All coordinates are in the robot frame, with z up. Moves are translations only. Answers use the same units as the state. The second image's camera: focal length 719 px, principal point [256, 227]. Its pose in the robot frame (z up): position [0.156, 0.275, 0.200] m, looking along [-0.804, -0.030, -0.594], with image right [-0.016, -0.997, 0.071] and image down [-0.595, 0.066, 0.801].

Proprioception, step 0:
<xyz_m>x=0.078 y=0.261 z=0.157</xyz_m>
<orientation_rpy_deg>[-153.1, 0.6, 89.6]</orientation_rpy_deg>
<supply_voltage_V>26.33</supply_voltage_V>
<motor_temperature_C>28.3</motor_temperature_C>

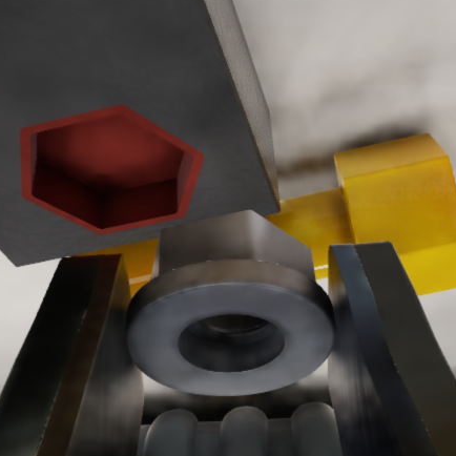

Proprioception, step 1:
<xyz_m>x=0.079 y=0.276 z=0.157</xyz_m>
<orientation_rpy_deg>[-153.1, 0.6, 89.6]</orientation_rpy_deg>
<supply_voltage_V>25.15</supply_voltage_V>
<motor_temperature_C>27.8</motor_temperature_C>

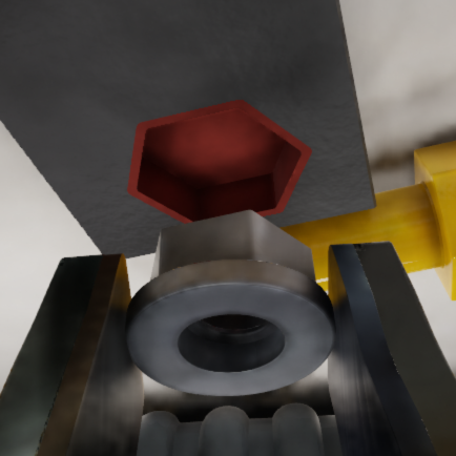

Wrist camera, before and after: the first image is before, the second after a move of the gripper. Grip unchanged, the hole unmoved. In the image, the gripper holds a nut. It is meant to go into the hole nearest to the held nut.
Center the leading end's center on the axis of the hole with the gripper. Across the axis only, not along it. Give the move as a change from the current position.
x=-0.003 y=0.001 z=0.000
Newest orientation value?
[-153.1, 0.6, 89.6]
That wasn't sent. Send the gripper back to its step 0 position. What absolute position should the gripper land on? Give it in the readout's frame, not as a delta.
x=0.078 y=0.261 z=0.157
